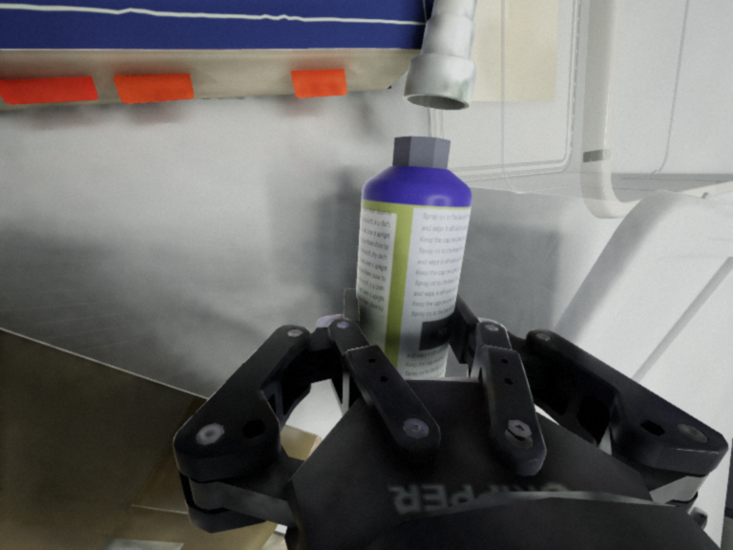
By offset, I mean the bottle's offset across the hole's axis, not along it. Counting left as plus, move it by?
-3.1 mm
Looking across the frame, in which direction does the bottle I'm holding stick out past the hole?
To the left.
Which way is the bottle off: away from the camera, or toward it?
toward
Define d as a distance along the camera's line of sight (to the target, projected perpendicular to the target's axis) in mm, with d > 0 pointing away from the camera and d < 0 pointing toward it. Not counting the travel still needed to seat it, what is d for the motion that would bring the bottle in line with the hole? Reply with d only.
14.1
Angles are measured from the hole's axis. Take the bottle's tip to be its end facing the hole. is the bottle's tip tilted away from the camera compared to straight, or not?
yes
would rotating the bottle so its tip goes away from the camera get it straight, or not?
no
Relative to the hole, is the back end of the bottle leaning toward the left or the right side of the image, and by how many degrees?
Toward the right side, 5 degrees
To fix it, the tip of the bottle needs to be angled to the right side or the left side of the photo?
It needs to be angled to the right side.
